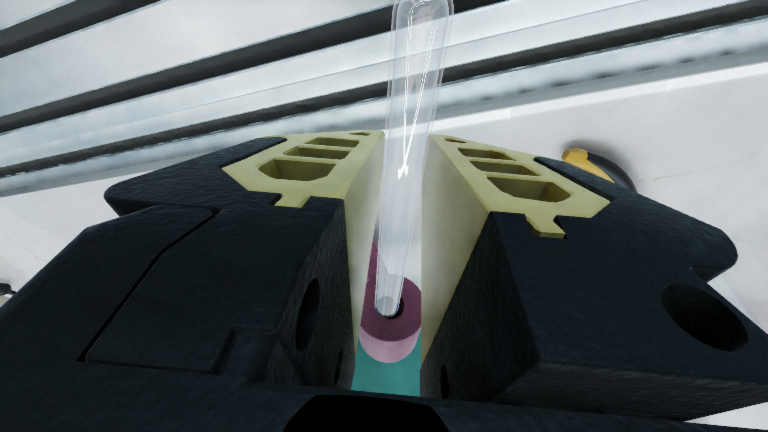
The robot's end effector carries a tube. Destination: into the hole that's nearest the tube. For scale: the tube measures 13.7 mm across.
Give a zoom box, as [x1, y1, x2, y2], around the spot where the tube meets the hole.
[340, 240, 440, 340]
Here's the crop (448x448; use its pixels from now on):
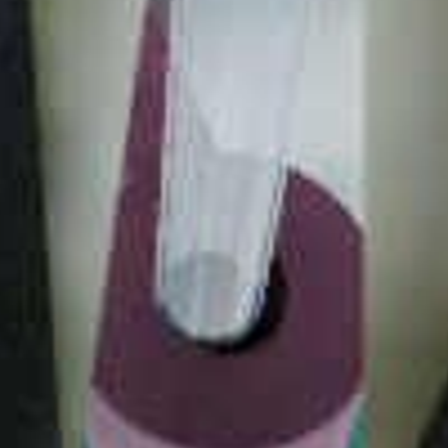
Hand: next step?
Tilt the tube's rear end 2.2° to the near side, pivoting on its leading end. Move the tube 2.2 mm right and 1.5 mm to the far side. Then guide it straight in.
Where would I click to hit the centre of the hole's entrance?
(225, 291)
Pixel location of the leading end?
(208, 294)
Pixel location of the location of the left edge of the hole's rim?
(163, 285)
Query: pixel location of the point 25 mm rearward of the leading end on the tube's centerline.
(220, 197)
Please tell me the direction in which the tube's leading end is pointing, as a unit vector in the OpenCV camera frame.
[-0.05, 0.67, 0.74]
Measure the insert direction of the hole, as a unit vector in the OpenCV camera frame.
[-0.02, 0.64, 0.76]
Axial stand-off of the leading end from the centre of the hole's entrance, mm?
2.0 mm
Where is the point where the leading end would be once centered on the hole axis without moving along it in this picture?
(226, 284)
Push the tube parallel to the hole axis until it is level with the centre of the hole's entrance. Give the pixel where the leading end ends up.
(208, 300)
